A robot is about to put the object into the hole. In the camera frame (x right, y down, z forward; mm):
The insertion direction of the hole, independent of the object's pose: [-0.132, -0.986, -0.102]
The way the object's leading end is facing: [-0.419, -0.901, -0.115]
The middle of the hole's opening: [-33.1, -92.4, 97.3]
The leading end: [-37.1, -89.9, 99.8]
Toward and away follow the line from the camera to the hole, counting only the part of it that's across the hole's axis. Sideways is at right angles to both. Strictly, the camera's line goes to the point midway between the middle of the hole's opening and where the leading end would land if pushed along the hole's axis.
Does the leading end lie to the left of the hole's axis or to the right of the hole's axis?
Left
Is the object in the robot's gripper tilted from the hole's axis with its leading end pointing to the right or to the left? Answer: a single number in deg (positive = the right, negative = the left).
-17
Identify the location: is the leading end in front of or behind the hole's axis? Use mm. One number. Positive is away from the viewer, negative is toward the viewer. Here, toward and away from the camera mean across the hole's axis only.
3.1
